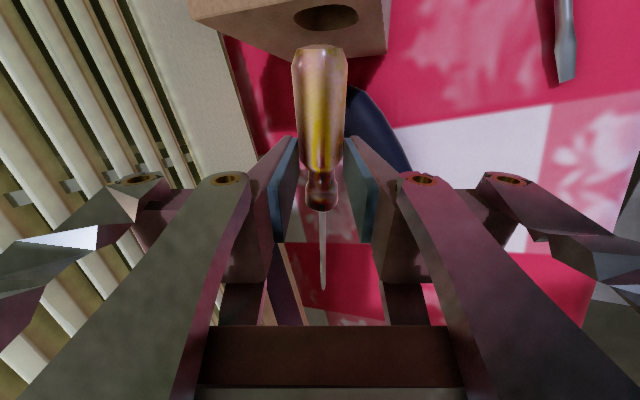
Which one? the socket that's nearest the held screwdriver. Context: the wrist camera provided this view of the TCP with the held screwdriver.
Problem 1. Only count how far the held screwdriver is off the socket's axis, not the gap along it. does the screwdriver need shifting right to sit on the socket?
yes
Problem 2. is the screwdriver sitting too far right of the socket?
no
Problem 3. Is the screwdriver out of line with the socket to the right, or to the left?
left
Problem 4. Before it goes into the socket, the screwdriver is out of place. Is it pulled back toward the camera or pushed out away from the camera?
Pushed out
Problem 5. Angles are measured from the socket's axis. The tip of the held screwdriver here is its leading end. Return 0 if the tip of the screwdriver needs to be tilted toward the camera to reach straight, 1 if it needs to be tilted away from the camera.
1
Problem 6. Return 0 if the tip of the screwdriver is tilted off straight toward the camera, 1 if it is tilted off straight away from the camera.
0
